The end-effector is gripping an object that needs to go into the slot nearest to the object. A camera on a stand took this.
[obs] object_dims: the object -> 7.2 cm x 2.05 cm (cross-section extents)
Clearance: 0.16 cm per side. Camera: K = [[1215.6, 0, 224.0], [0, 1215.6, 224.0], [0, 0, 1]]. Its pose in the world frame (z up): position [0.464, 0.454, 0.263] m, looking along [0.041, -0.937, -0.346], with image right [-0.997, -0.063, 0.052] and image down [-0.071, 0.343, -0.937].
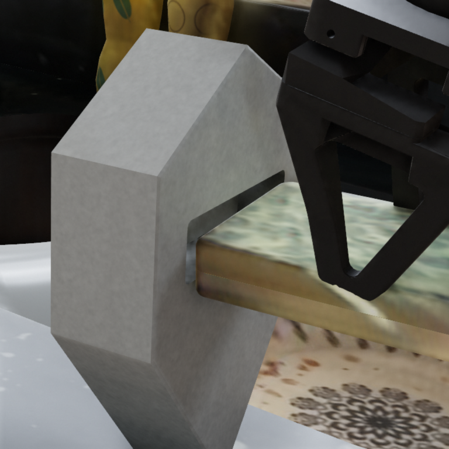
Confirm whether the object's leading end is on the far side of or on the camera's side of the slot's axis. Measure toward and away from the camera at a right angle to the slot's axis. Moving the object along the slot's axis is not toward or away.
Far side
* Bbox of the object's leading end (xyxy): [192, 180, 282, 292]
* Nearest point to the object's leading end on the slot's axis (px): (240, 224)
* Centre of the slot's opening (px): (238, 223)
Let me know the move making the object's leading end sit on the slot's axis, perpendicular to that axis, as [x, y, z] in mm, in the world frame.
[0.1, 0.2, 3.7]
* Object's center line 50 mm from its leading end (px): (364, 262)
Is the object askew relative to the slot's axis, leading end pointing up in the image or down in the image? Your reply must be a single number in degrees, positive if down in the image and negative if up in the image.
0
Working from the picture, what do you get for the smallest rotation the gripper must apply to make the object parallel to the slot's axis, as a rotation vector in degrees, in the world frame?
[0, -1, 1]
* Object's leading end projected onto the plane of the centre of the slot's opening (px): (237, 233)
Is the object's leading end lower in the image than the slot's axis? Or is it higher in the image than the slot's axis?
Lower
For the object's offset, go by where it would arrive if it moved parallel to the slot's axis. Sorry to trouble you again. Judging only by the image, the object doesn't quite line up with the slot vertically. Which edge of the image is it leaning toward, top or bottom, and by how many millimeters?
Bottom, 3.3 mm
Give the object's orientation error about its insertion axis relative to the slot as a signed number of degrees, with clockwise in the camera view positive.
-3°
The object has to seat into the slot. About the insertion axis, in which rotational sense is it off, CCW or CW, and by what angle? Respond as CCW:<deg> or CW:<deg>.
CCW:3
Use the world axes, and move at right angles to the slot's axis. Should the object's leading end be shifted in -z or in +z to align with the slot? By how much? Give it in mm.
+z, 3.7 mm
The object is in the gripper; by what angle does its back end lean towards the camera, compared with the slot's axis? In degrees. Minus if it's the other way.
+1
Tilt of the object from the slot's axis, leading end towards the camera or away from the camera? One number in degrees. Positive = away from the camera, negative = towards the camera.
+1
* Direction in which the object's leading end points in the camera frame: [-0.87, -0.20, 0.45]
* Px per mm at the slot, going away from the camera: 1.2
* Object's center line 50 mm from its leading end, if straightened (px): (365, 263)
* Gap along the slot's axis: 0.8 mm
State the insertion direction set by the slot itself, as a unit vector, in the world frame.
[0.91, -0.43, 0.00]
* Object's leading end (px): (239, 233)
